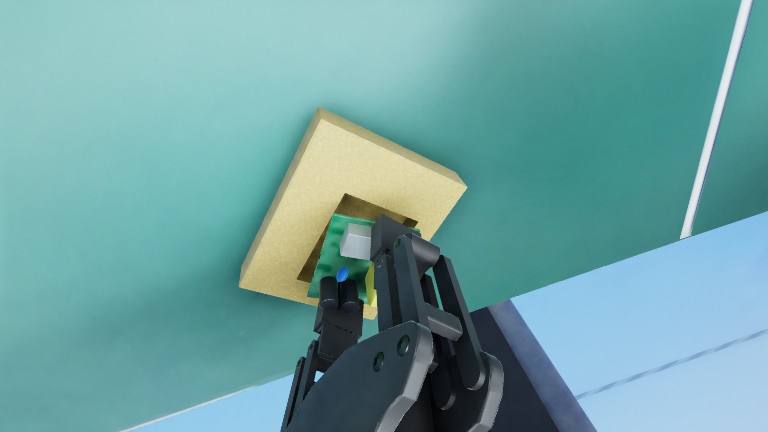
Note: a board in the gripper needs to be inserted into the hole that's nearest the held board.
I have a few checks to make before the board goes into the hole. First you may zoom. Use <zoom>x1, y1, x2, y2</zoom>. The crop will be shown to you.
<zoom>230, 150, 450, 370</zoom>
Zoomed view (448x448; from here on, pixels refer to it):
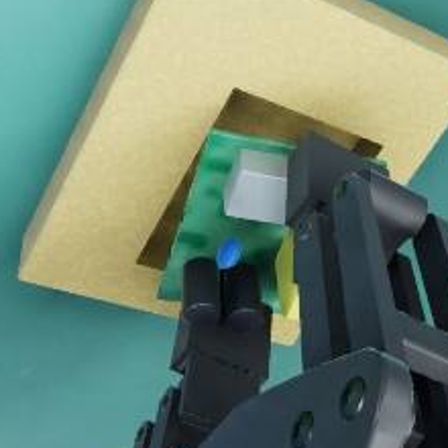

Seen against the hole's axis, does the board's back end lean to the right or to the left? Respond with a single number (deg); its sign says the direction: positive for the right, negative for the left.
-6

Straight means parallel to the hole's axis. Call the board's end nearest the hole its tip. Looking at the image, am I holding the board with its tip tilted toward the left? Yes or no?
No

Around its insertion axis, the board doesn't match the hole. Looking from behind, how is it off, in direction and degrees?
Counter-clockwise by 12°

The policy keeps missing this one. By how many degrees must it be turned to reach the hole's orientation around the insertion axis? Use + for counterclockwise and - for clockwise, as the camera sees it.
-12°

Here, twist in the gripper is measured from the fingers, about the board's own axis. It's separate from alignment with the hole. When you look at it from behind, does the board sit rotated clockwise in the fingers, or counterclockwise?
counterclockwise

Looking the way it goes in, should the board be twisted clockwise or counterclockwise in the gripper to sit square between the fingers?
It should be twisted clockwise in the gripper.

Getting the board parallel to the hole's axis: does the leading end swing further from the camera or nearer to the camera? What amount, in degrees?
further, 5°

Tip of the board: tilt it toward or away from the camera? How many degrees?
Away, 5°

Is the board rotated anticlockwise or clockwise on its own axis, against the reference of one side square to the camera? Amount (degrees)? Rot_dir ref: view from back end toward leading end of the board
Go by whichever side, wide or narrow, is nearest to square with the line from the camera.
clockwise, 21°

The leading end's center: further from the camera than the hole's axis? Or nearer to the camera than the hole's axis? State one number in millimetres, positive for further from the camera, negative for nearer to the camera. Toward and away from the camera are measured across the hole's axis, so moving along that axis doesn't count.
-0.3

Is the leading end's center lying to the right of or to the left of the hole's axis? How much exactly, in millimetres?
right, 0.3 mm

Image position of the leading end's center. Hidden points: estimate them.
[265, 231]

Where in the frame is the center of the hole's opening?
[258, 205]

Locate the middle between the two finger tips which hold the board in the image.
[280, 242]

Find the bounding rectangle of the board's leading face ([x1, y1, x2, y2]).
[156, 127, 387, 314]

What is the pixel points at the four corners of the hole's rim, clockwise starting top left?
[234, 87], [384, 145], [278, 301], [134, 263]

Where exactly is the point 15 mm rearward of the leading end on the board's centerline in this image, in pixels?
[271, 286]

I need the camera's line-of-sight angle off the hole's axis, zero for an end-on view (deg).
39°

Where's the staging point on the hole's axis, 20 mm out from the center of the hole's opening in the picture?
[273, 266]

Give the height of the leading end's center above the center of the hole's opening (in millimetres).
9.4 mm

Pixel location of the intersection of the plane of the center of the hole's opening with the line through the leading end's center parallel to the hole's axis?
[259, 203]

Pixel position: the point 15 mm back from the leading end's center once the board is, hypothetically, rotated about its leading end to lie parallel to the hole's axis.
[277, 280]

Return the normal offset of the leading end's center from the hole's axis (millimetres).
0.4 mm
